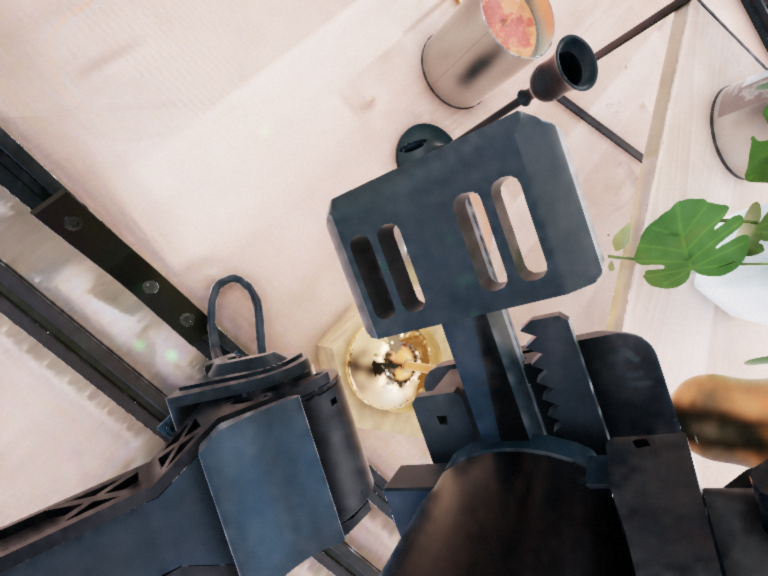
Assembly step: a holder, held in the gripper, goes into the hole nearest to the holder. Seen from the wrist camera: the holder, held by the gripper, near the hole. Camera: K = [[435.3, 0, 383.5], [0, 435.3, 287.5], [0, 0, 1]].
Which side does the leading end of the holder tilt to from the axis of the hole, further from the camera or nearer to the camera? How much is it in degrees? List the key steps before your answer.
If it were straight, the holder would be seen about 26° from end-on
It's seen about 25° from end-on
Its tail end leans 26 - 25 = 1° nearer to the camera, so its leading end points further from the camera
Final answer: 1 degree further

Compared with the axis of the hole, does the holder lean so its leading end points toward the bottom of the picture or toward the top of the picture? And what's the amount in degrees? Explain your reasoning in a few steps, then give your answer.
Leading end at (388, 362)
50 mm back along its center line: (421, 367)
If it were straight, that would be at (422, 369)
The difference has a component of 1.3 px toward the top of the picture
At about 1.6 px/mm, that's 1.3 / 1.6 = 0.8 mm
Its tail end leans asin(0.8 / 50) = 1° that way, so its leading end points toward the bottom of the picture
Final answer: 1 degree down

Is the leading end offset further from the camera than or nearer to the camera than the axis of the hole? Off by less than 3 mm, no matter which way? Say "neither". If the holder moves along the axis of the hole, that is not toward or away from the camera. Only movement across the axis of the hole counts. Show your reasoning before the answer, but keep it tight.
Leading end at (388, 362), hole at (403, 365)
Gap along the axis ≈ 0.8 mm
Pushed straight in, it lands at (388, 362)
Its miss has a component of 15.7 px nearer to the camera
Scale that way ≈ 1.2 px/mm
Offset = 15.7 / 1.2 = 13.1 mm
Final answer: Nearer
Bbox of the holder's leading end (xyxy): [345, 316, 428, 409]
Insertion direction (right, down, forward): [-0.41, 0.07, 0.91]
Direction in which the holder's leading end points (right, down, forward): [-0.41, 0.08, 0.91]
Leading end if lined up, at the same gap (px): (404, 365)
